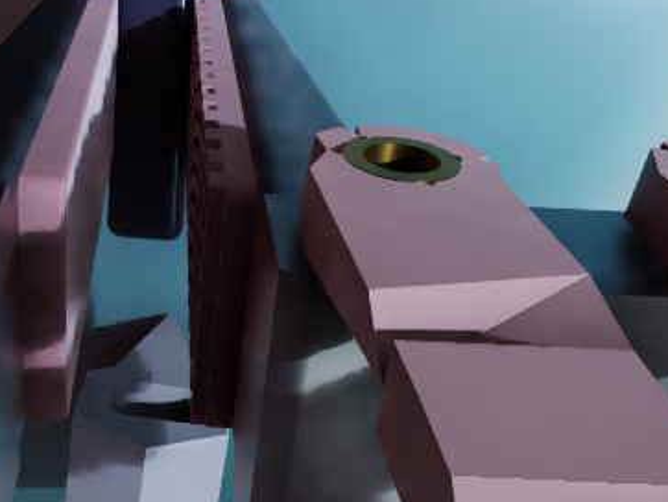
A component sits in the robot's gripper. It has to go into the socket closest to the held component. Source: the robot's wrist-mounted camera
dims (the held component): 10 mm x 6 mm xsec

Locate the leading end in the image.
[146, 237]
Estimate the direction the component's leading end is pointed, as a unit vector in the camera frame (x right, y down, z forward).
[-0.05, 0.98, 0.20]
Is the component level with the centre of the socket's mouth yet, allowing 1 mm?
No
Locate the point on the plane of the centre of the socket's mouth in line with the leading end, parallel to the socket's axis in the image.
[129, 383]
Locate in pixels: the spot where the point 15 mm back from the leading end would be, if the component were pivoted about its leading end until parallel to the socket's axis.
[158, 124]
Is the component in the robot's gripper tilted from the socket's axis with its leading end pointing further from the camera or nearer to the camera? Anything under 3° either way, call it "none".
Nearer
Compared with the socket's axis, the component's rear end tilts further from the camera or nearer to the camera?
Further
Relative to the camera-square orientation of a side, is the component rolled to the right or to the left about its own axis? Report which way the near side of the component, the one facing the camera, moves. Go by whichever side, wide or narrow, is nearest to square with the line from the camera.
Left
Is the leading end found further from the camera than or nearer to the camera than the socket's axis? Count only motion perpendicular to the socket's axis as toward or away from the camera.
Further
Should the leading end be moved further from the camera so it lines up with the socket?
No
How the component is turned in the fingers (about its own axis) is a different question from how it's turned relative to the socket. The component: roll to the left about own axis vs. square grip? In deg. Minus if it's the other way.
11
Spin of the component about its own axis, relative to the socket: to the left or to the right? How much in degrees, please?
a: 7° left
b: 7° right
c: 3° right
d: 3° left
a
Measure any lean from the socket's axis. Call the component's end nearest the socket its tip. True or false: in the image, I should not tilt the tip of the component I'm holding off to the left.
False
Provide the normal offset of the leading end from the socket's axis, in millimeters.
5.3
